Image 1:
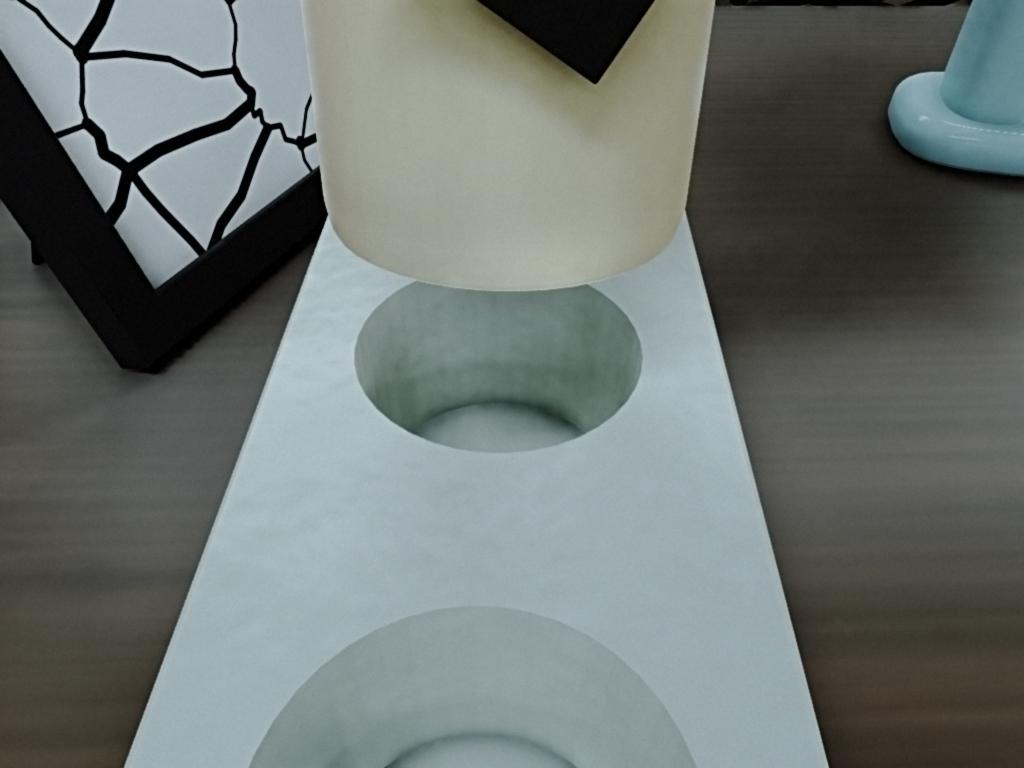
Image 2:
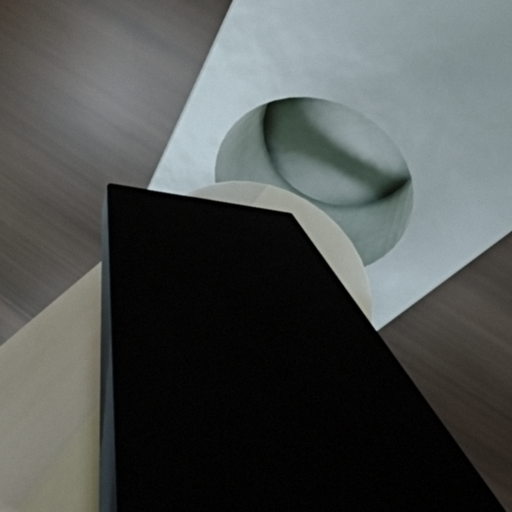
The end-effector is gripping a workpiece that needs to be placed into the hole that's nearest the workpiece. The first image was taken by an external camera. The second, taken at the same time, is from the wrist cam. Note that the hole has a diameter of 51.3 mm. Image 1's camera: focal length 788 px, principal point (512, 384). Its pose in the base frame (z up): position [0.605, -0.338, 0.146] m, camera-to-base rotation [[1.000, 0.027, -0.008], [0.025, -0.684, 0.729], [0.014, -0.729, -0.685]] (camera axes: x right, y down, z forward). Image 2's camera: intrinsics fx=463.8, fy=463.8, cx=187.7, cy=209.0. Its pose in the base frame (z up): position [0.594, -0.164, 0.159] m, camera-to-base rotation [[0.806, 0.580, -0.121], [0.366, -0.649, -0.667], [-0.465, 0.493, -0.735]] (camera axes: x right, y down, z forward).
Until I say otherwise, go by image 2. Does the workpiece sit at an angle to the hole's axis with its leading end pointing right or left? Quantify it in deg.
left, 1°
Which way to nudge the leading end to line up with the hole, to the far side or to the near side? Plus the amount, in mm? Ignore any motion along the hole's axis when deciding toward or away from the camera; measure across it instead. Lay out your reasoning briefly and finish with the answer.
Image 2: leading end at (251, 284), hole at (304, 193)
Image 1: leading end at (505, 219), hole at (498, 345)
Let g be the gap along the axis, d the offset away from image 2's camera, and s the offset to the right in image 2
s ≈ 0.2 mm
In image 2 it looks 23.1 mm out along the axis: 0.54 g + 0.84 d = 23.1
In image 1 it looks 18.5 mm out along the axis: 0.76 g - 0.65 d + 0.05 s = 18.5
Solving: g = 30.9 mm, d = 7.7 mm
So: near side, 7.7 mm
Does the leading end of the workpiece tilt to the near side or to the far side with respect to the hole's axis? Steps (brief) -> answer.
If it were straight, the workpiece would be seen about 45° from end-on
It's seen about 35° from end-on
Its rear end leans 45 - 35 = 10° to the near side, so its leading end points to the far side
So: far side
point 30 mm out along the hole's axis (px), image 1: (499, 197)
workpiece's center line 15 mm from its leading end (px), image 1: (506, 113)
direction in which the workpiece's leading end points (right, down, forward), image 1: [-0.02, 0.84, 0.55]
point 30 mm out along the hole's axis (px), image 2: (264, 259)
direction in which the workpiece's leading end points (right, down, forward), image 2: [0.40, -0.37, 0.84]
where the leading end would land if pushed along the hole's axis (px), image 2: (292, 214)
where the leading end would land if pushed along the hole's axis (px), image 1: (503, 374)
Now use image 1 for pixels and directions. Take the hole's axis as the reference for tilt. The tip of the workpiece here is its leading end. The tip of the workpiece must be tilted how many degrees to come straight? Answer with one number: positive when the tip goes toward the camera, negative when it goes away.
-10°
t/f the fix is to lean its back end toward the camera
true
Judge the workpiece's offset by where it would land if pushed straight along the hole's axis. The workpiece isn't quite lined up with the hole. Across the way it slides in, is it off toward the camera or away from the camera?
toward
